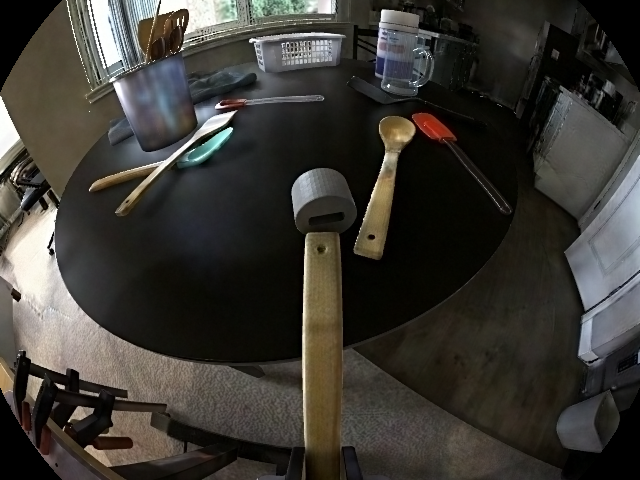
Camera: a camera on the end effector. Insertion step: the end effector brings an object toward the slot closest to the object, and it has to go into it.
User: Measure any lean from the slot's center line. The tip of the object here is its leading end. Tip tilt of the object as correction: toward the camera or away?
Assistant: As correction, the tip should be tilted 2° toward the camera.
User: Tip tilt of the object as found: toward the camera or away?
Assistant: As found, the tip is tilted 2° away from the camera.
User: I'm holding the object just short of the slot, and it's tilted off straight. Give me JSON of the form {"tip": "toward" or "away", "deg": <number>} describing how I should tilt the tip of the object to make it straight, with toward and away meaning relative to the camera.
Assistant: {"tip": "toward", "deg": 2}
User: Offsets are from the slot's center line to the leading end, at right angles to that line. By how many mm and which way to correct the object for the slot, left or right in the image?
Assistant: 6 mm right
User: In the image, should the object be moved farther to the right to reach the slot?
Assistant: Yes
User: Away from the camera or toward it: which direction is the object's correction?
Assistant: Toward the camera.
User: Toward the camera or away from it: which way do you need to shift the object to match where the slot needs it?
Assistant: Toward
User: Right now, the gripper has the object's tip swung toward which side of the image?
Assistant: Right
